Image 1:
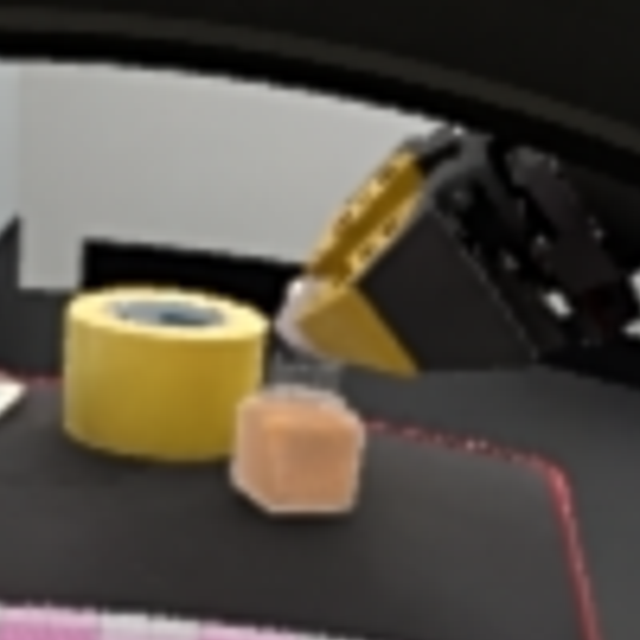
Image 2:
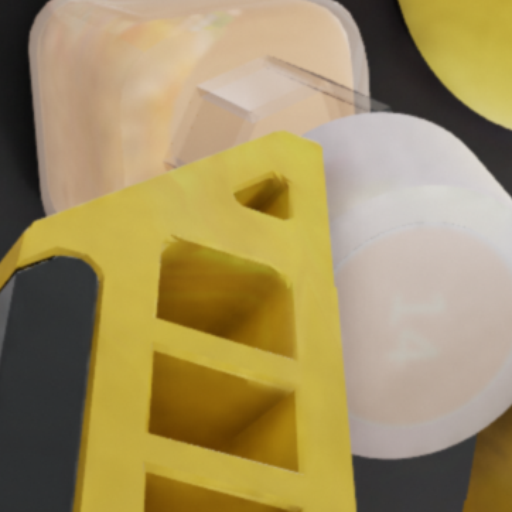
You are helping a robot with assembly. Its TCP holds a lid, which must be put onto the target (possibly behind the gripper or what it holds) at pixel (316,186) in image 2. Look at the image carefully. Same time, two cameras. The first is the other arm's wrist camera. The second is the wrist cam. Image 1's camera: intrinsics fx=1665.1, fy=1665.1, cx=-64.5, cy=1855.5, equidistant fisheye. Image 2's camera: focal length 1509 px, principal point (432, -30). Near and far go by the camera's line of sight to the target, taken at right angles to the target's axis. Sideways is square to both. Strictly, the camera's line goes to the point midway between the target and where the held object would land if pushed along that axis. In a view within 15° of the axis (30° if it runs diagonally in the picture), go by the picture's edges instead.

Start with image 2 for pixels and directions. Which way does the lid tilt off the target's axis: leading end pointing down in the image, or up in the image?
up
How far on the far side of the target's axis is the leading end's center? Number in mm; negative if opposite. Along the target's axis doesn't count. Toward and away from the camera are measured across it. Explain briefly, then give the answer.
Image 2: leading end at (365, 241), target at (316, 186)
Image 1: leading end at (319, 341), target at (307, 360)
Let g be the gap along the axis, d the offset away from image 2's camera, and s the offset downward in image 2
s ≈ 2.4 mm
In image 2 it looks 7.1 mm out along the axis: 0.5 g + 0.87 d - 0.01 s = 7.1
In image 1 it looks 7.4 mm out along the axis: 0.96 g + 0.27 d - 0.03 s = 7.4
Solving: g = 6.5 mm, d = 4.4 mm
Final answer: 4.4
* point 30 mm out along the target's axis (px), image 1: (316, 279)
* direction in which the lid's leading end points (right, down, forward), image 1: [-0.18, 0.20, 0.96]
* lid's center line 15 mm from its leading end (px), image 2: (406, 309)
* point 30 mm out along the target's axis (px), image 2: (465, 266)
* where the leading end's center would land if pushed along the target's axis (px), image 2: (337, 224)
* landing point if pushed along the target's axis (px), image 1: (317, 358)
